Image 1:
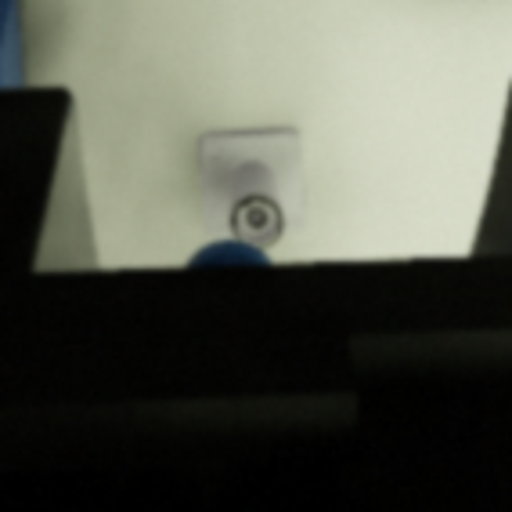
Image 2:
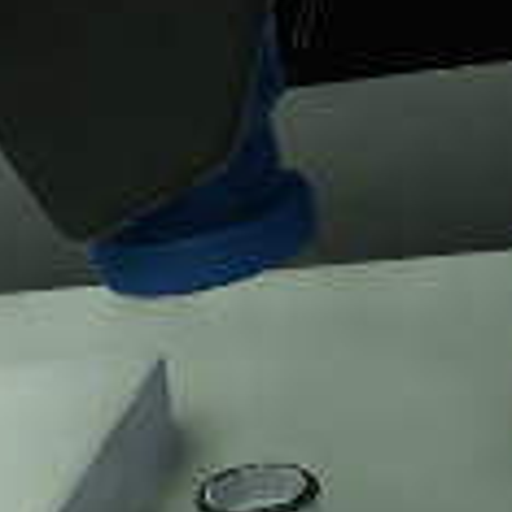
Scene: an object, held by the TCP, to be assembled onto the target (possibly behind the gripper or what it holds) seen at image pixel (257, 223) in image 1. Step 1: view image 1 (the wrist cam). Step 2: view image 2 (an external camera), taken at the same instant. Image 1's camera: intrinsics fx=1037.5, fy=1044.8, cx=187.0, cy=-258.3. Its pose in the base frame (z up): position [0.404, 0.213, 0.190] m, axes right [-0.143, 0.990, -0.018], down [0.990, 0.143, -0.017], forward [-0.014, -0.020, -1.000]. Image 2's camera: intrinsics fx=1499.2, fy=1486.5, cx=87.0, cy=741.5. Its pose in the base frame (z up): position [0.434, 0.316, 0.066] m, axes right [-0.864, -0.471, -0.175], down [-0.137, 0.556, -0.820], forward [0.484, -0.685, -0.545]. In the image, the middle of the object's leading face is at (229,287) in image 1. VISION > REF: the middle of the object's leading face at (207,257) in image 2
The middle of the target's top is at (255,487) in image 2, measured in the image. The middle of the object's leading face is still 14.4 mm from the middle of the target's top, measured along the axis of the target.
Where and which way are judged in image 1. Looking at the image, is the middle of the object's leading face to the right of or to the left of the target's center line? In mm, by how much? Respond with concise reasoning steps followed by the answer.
Leading end at (229,287), target at (257,223)
Gap along the axis ≈ 14.4 mm
Pushed straight on, it lands at (227,241)
Its miss has a component of 30.9 px to the left
Scale that way ≈ 6.27 px/mm
Offset = 30.9 / 6.27 = 4.9 mm
So: Left, 4.9 mm
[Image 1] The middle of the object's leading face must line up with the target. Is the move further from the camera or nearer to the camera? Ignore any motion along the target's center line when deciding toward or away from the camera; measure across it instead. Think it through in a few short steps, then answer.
Image 1: leading end at (229,287), target at (257,223)
Image 2: leading end at (207,257), target at (255,487)
Let g be the gap along the axis, d the offset away from image 1's camera, and s the offset to the right in image 1
s ≈ -4.9 mm
In image 1 it looks 7.9 mm out along the axis: 0.4 g + 0.91 d + 0.03 s = 7.9
In image 2 it looks 15.3 mm out along the axis: 0.91 g + 0.1 d - 0.4 s = 15.3
Solving: g = 14.4 mm, d = 2.5 mm
So: Nearer
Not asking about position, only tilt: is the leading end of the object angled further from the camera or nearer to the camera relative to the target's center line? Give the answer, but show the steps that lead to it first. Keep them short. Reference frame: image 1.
Leading end at (229,287)
10 mm back along its center line: (233,329)
If it were straight, that would be at (231,324)
The difference has a component of 5.3 px further from the camera
At about 7.48 px/mm, that's 5.3 / 7.48 = 0.7 mm
Its tail end leans asin(0.7 / 10) = 4° that way, so its leading end points nearer to the camera
So: Nearer
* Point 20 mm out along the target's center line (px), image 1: (264,287)
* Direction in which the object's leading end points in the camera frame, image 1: [-0.01, -0.05, 1.00]
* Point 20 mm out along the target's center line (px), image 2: (217,186)
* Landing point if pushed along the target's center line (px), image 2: (234,458)
